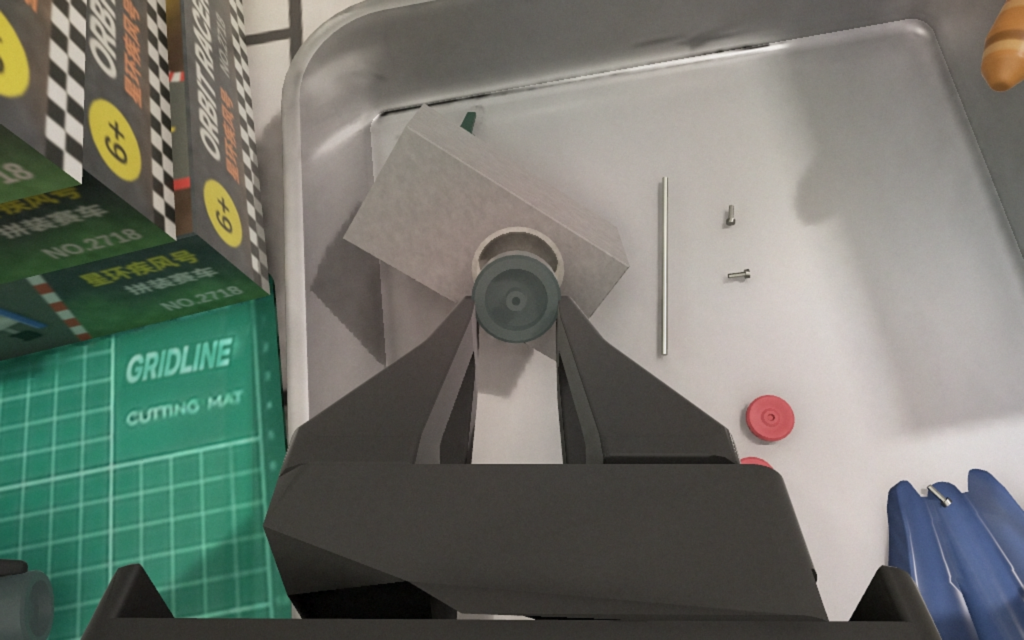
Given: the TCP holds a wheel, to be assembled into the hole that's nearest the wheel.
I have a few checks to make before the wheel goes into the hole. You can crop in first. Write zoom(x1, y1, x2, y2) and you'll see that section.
zoom(420, 200, 580, 360)
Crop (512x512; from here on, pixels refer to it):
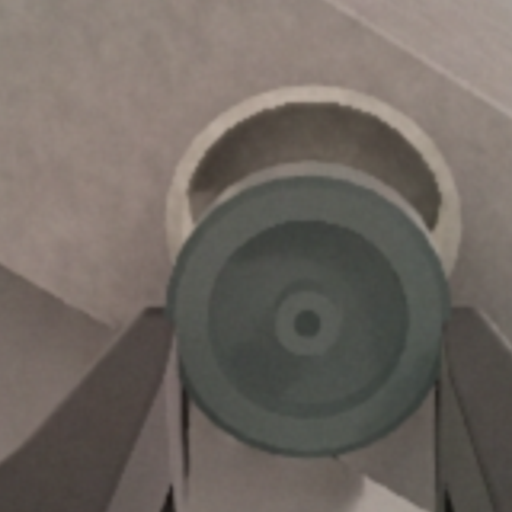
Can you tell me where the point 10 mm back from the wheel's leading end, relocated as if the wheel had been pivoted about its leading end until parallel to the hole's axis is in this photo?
[307, 351]
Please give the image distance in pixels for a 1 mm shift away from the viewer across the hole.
11.1
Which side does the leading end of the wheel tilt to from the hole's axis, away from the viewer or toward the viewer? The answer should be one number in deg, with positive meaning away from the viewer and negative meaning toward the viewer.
+15
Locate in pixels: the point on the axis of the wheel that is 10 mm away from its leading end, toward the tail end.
[308, 318]
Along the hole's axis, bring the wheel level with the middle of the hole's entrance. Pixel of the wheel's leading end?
[313, 225]
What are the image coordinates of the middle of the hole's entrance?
[313, 226]
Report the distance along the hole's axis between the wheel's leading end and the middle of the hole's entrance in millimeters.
14.2 mm
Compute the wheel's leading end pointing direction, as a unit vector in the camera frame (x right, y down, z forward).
[0.02, -0.20, 0.98]
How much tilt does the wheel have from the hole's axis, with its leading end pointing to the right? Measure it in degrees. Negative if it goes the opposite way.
+1
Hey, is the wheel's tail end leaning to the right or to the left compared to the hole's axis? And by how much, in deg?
left, 1°
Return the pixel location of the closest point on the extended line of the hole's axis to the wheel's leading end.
[310, 296]
